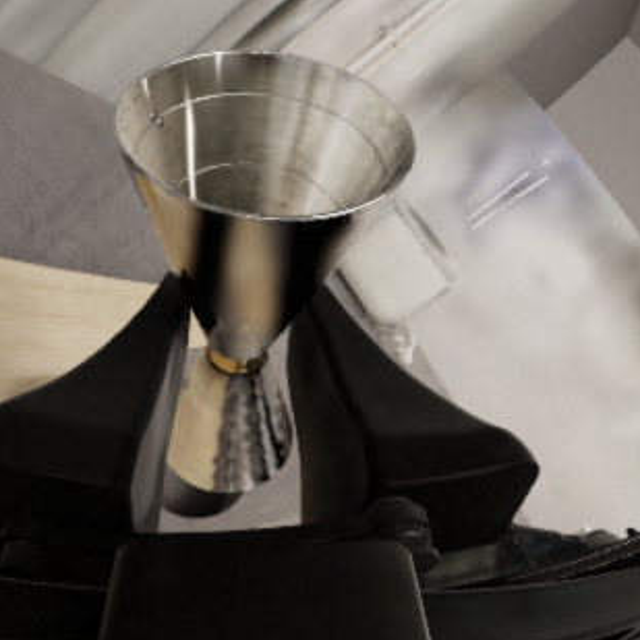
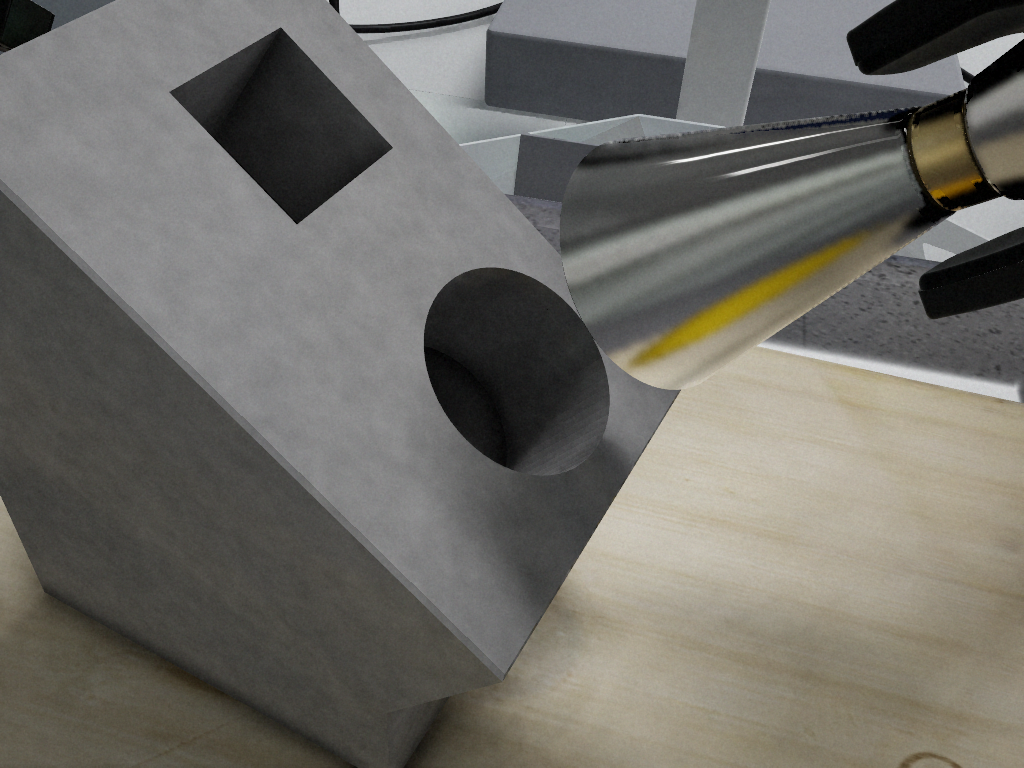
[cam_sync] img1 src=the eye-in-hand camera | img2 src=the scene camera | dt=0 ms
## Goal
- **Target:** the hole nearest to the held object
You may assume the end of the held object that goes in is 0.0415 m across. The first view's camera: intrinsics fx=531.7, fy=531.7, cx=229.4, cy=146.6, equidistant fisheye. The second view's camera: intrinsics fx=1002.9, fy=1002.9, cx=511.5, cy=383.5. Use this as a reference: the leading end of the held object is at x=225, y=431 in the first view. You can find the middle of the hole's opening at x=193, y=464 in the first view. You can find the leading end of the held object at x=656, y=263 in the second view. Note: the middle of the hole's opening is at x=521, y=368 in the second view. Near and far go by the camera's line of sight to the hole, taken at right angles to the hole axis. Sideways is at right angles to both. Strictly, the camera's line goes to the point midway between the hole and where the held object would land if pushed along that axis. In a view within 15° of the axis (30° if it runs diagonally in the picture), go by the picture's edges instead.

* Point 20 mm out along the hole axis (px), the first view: x=205, y=447
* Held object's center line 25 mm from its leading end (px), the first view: x=230, y=395
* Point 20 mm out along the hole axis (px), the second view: x=586, y=324
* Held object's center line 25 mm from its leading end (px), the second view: x=783, y=216
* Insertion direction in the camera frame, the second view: [-0.56, 0.37, 0.74]
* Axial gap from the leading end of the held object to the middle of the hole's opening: 39.1 mm
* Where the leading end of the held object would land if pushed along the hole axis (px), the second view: x=519, y=357
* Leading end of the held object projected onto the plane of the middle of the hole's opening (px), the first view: x=198, y=467

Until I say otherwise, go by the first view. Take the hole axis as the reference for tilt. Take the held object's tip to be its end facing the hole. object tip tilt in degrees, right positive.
11

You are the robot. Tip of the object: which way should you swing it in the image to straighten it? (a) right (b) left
b
